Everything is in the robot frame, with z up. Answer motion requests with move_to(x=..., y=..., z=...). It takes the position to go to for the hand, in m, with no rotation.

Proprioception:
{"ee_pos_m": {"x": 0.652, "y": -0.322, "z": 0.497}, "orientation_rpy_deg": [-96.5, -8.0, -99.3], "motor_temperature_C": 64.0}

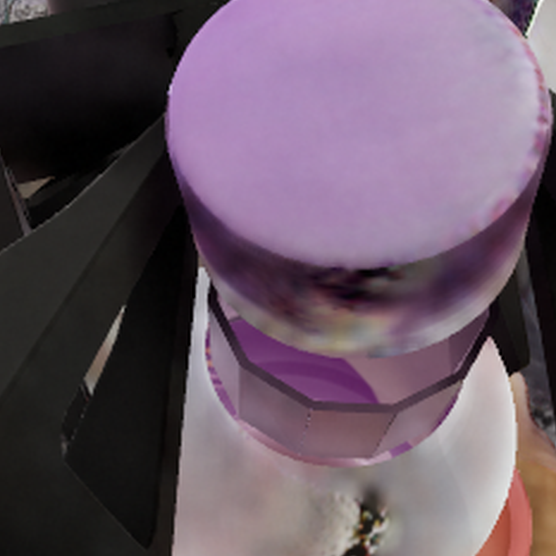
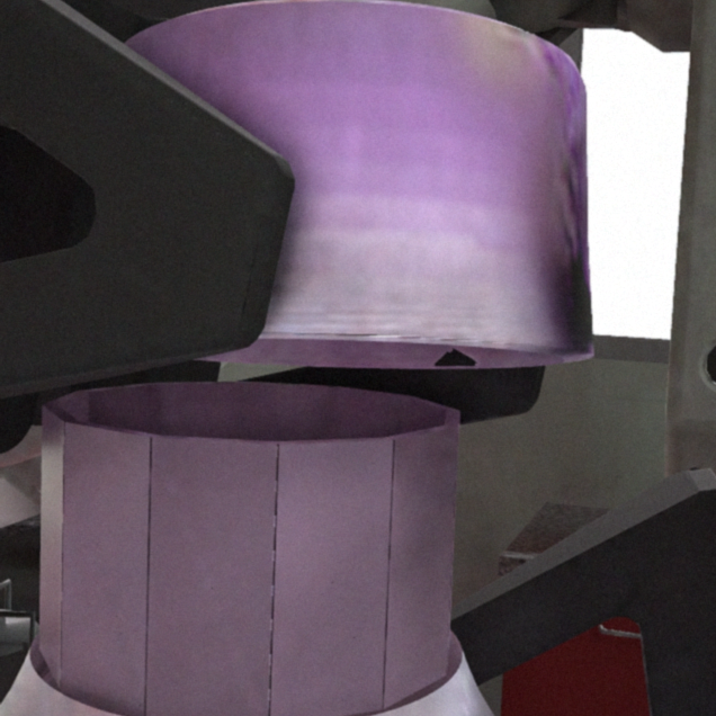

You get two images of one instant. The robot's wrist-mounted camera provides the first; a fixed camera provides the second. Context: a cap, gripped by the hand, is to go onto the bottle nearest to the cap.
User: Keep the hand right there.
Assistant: move_to(x=0.652, y=-0.322, z=0.497)
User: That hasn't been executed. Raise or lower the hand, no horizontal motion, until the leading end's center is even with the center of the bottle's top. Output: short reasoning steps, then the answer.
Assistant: Now at {"x": 0.652, "y": -0.322, "z": 0.497}
Move by {"x": 0.000, "y": 0.000, "z": -0.006}
x: 0.652 + 0.000 = 0.652
y: -0.322 + 0.000 = -0.322
z: 0.497 - 0.006 = 0.491
Final answer: move_to(x=0.652, y=-0.322, z=0.491)
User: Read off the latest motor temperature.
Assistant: 64.0 C
